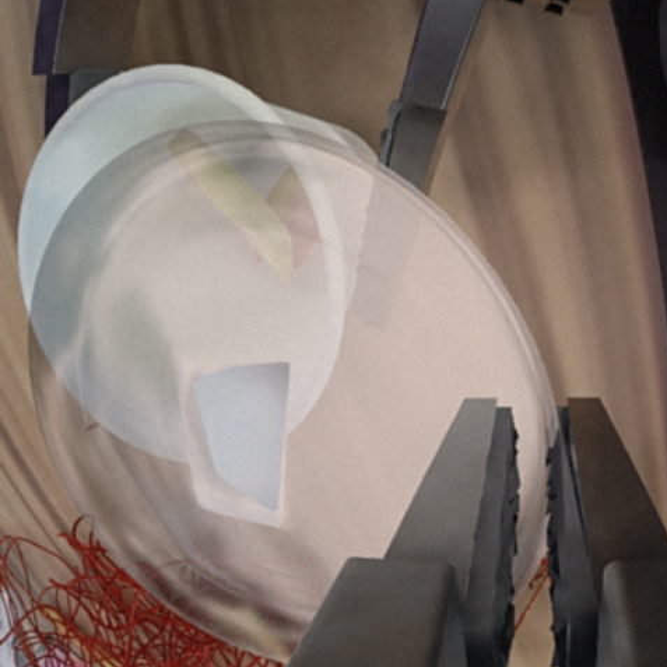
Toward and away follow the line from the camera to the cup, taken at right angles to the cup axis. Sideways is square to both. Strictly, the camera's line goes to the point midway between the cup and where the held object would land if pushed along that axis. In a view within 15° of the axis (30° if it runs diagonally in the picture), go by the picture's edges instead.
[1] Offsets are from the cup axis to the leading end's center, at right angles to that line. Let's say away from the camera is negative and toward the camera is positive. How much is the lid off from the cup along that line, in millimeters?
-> +4.9 mm

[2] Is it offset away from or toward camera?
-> Toward

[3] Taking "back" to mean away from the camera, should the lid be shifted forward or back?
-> back

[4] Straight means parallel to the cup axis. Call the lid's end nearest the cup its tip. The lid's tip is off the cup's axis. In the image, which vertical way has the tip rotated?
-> Down

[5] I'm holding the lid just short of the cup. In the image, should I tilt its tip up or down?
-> Up

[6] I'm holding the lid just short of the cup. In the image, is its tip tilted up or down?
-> Down

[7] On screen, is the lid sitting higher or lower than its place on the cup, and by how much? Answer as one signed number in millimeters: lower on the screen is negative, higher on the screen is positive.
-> -30.7 mm

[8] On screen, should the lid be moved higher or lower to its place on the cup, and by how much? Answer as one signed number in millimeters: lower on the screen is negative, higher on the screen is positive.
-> +30.7 mm

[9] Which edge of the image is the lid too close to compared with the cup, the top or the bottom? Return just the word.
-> bottom
